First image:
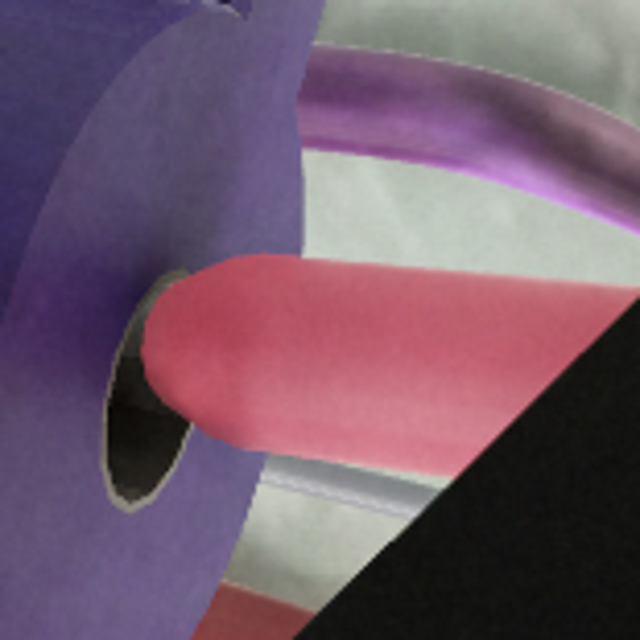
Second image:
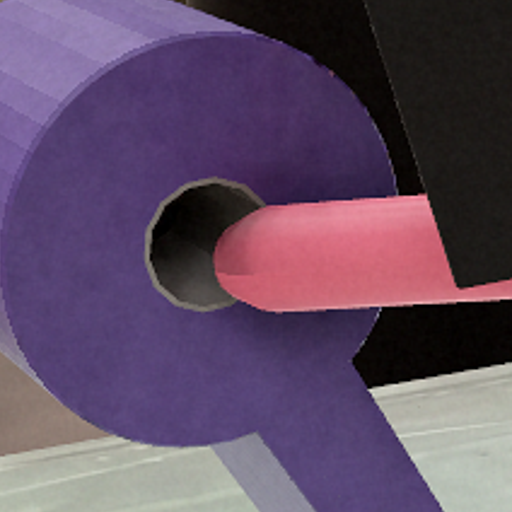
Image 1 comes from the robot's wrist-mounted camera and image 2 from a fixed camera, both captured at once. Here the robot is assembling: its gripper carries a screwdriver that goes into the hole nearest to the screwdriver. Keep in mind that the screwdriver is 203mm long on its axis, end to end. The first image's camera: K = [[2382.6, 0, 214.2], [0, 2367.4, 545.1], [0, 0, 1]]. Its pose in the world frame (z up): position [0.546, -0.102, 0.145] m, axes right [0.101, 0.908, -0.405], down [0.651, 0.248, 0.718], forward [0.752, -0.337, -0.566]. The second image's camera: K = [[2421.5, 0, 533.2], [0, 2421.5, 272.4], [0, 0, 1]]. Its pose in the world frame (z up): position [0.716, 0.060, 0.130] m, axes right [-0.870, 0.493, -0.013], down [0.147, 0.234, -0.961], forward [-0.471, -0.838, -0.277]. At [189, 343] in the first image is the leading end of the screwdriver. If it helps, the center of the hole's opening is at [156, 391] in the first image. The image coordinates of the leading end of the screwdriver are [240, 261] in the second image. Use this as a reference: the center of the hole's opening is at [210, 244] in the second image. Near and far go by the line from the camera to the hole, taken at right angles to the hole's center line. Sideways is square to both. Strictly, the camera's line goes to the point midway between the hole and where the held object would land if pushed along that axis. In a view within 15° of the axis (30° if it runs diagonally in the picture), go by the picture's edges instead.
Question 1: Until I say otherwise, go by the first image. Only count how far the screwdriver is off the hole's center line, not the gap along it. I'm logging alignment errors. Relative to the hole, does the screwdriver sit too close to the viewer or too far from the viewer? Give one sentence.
It sits too close to the viewer.

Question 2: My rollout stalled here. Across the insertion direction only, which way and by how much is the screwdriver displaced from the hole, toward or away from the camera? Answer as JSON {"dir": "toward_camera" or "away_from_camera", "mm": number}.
{"dir": "toward_camera", "mm": 1}

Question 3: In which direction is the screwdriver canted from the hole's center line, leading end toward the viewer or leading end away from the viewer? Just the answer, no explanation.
Away
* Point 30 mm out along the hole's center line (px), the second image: [345, 324]
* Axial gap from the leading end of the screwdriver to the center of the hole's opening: 1 mm
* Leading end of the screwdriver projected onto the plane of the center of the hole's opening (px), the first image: [164, 337]
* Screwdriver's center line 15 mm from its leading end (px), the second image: [350, 255]
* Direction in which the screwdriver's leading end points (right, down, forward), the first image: [-0.71, -0.15, 0.68]
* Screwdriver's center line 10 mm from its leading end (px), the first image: [332, 362]
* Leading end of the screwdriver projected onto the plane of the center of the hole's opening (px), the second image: [234, 257]

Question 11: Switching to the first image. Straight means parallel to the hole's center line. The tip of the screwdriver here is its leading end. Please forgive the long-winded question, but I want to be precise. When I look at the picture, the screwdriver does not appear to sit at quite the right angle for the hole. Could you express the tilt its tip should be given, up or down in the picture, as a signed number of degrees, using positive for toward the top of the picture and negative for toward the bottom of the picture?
+4°

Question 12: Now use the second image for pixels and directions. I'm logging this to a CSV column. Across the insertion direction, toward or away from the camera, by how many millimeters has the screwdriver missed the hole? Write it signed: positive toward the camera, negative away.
-3

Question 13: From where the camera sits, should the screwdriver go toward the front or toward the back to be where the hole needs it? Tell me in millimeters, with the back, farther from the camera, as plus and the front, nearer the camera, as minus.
-3 mm
